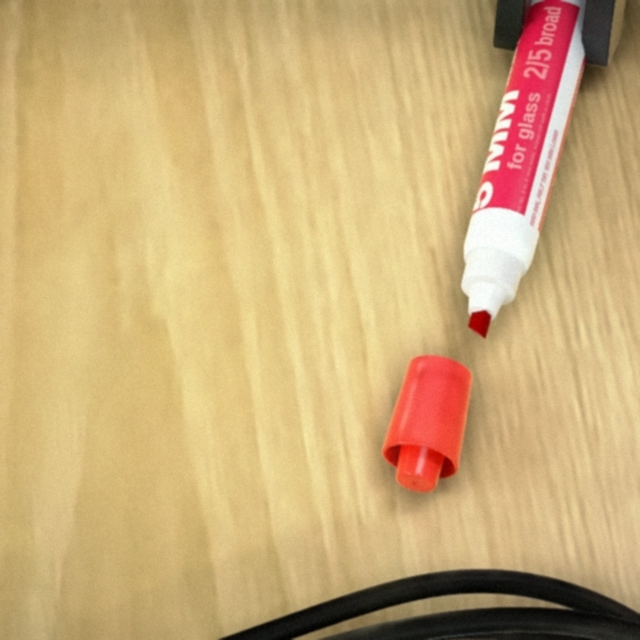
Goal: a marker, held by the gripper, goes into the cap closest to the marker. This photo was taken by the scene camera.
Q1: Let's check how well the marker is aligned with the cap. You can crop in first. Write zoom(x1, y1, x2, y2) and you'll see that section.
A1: zoom(360, 240, 590, 470)
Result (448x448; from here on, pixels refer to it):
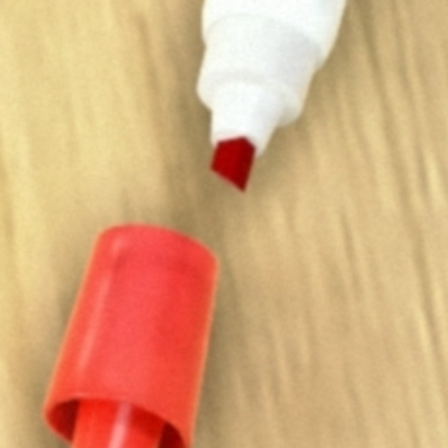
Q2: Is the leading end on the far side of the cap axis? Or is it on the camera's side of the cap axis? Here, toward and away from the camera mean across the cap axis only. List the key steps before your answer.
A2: Leading end at (230, 189), cap at (157, 253)
Gap along the axis ≈ 6.4 mm
Pushed straight in, it lands at (219, 237)
Its miss has a component of 29.2 px towards the camera
Scale that way ≈ 3.51 px/mm
Offset = 29.2 / 3.51 = 8.3 mm
Answer: Camera's side
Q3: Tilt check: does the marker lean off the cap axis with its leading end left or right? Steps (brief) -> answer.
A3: Leading end at (230, 189)
20 mm back along its center line: (267, 49)
If it were straight, that would be at (262, 42)
The difference has a component of 6.2 px right
At about 8.33 px/mm, that's 6.2 / 8.33 = 0.7 mm
Its rear end leans asin(0.7 / 20) = 2° that way, so its leading end points left
Answer: Left
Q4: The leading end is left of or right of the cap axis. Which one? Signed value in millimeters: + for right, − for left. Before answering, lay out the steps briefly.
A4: Leading end at (230, 189), cap at (157, 253)
Gap along the axis ≈ 6.4 mm
Pushed straight in, it lands at (219, 237)
Its miss has a component of 57.1 px right
Scale that way ≈ 8.47 px/mm
Offset = 57.1 / 8.47 = 6.7 mm
Answer: 6.7
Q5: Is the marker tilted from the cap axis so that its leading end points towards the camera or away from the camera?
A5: Towards
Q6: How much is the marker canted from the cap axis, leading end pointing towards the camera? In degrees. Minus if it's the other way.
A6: 4
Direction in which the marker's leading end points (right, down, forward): [-0.26, 0.84, -0.48]
